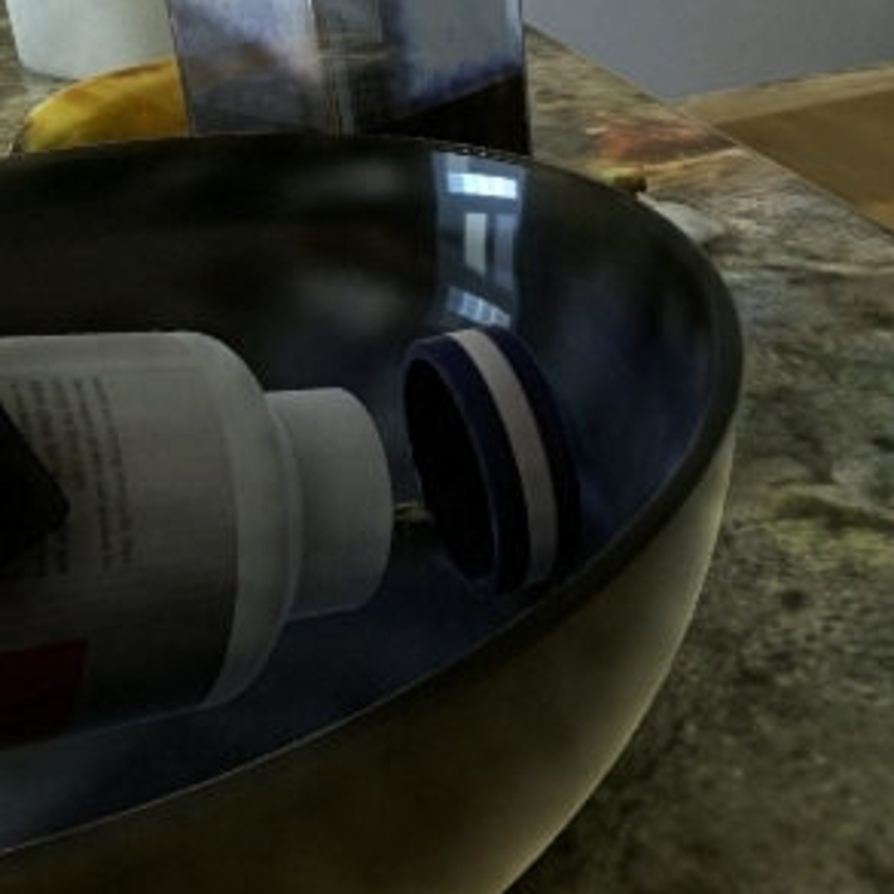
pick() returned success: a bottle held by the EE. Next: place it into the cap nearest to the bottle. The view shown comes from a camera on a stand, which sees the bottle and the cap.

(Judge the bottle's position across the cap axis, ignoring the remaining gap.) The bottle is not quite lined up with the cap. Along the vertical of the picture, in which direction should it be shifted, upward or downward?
Downward

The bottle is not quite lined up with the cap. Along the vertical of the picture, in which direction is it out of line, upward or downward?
Upward

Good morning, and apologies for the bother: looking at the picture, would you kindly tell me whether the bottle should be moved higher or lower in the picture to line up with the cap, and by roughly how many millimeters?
Lower, by 1.0 mm

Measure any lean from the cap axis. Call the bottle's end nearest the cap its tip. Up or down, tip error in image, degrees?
Down 9°

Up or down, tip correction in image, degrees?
Up 9°

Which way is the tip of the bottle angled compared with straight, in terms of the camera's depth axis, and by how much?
Away from the camera, 16°

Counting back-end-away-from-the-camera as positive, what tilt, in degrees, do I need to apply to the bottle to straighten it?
16 degrees
